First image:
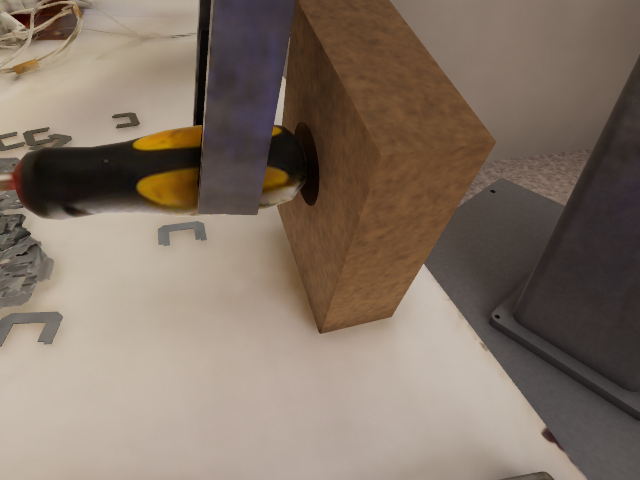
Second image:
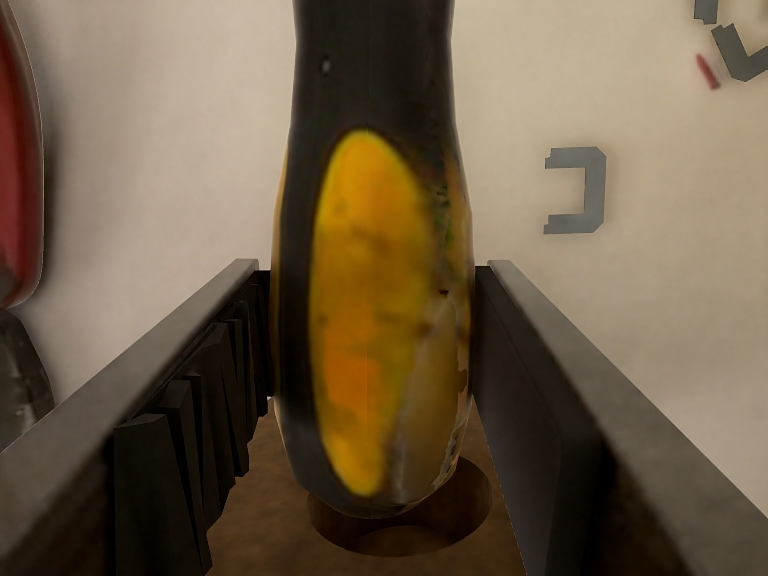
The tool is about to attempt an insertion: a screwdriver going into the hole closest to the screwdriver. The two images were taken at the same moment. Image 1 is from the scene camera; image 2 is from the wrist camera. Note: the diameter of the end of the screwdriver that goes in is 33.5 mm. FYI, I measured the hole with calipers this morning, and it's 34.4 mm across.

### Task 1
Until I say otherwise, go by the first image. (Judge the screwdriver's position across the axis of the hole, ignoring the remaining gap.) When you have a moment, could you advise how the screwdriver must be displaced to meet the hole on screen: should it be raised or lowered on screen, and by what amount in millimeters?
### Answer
Lowered, 0.9 mm

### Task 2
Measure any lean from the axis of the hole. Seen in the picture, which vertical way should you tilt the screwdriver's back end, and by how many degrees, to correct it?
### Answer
Down, 2°

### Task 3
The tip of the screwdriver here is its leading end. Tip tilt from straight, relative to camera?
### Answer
5° toward the camera.

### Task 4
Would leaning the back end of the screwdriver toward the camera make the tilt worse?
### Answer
No

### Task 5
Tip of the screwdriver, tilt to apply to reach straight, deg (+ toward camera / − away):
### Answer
-5°

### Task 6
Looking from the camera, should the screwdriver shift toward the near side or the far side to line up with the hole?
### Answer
Far side
